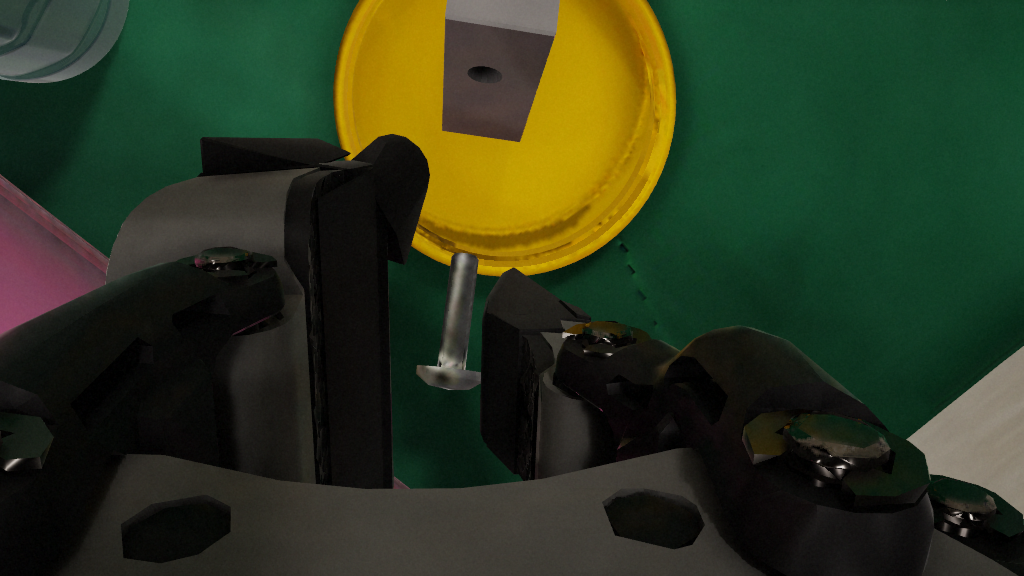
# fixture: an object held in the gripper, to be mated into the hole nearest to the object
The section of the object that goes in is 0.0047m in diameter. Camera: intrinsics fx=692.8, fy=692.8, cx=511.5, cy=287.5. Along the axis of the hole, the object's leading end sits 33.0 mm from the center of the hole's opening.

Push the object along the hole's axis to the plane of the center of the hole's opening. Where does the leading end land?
(487, 79)

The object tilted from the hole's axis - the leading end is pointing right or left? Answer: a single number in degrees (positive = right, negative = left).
0

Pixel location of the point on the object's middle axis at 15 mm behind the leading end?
(454, 341)

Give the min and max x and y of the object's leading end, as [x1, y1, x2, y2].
[451, 252, 479, 258]

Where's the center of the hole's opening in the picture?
(484, 75)

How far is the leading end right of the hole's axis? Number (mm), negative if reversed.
0.5

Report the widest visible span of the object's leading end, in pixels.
27 px

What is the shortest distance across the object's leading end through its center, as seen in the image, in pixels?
6 px

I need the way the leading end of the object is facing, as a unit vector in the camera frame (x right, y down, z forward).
[0.11, -0.98, 0.16]

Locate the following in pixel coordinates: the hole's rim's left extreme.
(467, 72)

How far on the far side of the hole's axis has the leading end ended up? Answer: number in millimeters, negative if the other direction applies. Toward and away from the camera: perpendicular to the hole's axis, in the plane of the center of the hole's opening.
1.6
